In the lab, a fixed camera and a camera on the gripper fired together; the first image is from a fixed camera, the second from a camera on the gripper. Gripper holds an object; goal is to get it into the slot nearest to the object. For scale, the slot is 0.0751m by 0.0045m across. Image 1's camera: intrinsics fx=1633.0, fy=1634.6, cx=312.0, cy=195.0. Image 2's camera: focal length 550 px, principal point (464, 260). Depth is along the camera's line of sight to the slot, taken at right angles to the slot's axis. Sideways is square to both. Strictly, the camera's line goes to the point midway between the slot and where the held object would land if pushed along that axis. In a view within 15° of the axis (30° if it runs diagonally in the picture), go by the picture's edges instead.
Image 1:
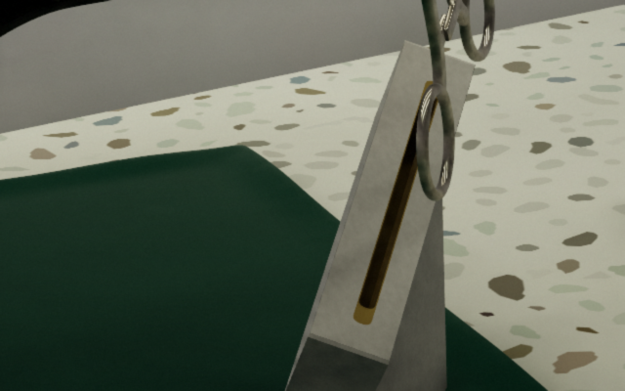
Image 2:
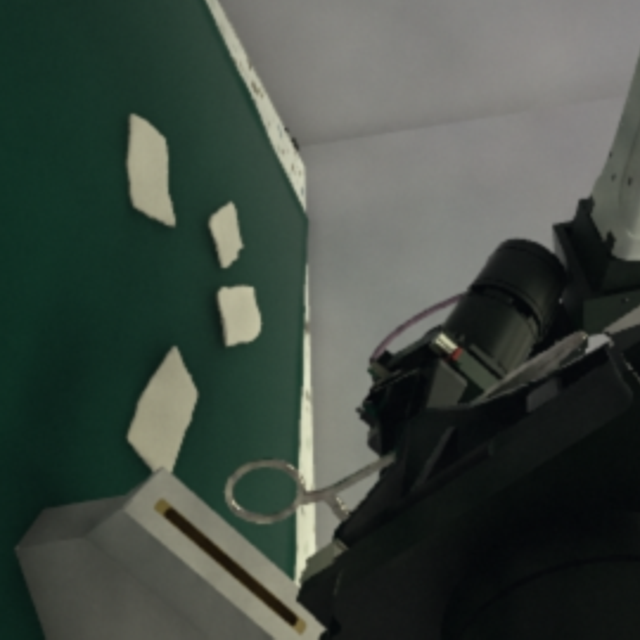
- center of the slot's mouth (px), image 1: (399, 196)
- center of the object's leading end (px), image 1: (466, 115)
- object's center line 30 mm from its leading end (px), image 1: (445, 25)
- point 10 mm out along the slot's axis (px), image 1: (408, 176)
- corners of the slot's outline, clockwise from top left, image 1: (423, 92), (438, 97), (373, 310), (357, 304)
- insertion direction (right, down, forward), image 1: [-0.19, 0.53, 0.83]
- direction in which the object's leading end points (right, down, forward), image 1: [0.23, 0.69, 0.69]
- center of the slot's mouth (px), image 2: (233, 568)
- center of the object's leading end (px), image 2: (278, 557)
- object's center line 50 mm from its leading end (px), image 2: (385, 479)
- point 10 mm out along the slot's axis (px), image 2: (245, 562)
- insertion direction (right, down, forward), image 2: [-0.70, 0.52, 0.49]
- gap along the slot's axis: 44 mm
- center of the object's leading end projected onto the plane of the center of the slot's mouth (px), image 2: (222, 584)
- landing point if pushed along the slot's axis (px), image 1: (424, 204)
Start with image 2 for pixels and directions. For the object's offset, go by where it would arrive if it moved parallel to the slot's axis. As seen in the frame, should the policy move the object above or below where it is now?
Above
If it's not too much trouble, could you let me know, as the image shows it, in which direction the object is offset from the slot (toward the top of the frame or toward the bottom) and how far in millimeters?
Toward the bottom of the frame, 4 mm
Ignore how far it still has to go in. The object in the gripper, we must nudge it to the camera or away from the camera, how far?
Away from the camera, 6 mm.
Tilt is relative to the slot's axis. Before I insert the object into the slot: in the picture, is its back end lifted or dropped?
Lifted
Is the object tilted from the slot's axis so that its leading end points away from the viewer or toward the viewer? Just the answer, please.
toward
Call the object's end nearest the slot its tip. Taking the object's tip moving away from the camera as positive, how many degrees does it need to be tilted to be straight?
26°
